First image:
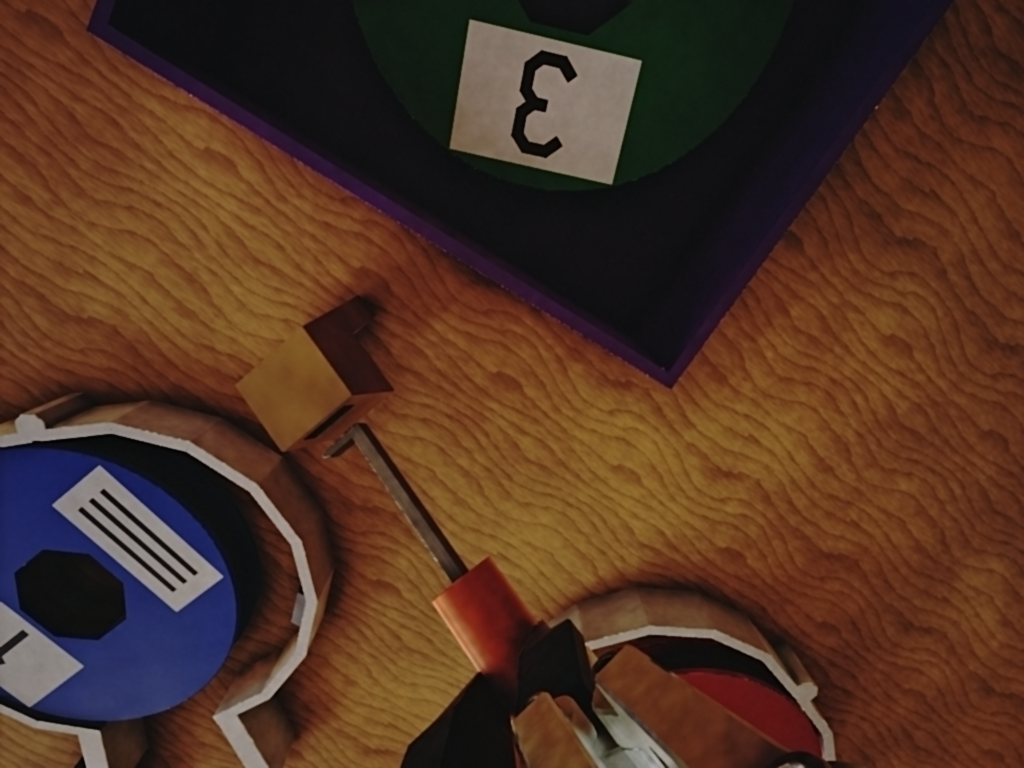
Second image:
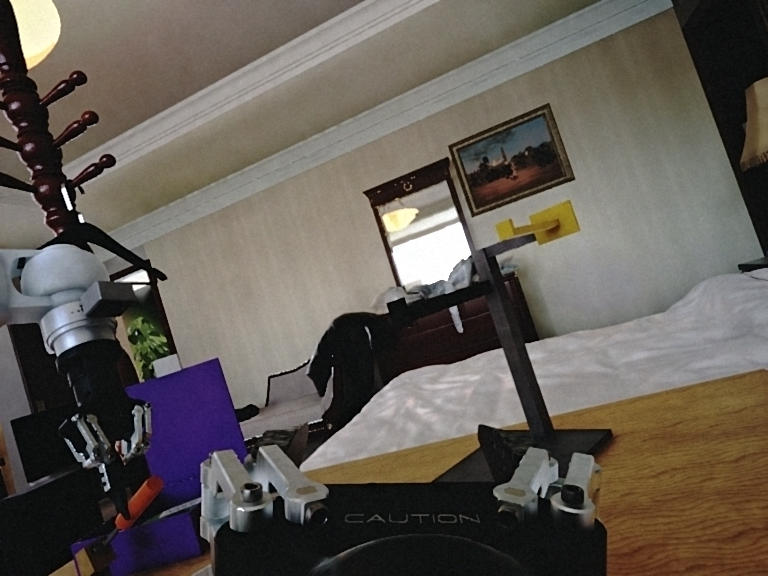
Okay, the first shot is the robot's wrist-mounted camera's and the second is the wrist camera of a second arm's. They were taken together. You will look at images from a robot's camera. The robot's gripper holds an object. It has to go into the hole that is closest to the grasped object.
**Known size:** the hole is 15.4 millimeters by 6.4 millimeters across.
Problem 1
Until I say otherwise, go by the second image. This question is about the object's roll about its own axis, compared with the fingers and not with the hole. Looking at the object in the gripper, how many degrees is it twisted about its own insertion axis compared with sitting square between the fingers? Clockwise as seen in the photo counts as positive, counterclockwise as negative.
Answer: -6°

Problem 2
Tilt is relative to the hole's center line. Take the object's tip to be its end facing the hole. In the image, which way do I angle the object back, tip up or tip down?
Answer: Tip up

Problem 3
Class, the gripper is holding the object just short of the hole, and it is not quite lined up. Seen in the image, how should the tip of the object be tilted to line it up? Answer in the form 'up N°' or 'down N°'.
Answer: up 7°

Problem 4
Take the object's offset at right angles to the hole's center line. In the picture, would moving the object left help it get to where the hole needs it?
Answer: Yes

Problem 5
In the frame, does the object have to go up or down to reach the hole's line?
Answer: It has to go up in the frame.

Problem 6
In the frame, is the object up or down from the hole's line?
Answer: It's down from the line in the frame.

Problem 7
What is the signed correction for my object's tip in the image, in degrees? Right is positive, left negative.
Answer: -5°

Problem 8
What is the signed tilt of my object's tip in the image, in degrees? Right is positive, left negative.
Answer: 5°
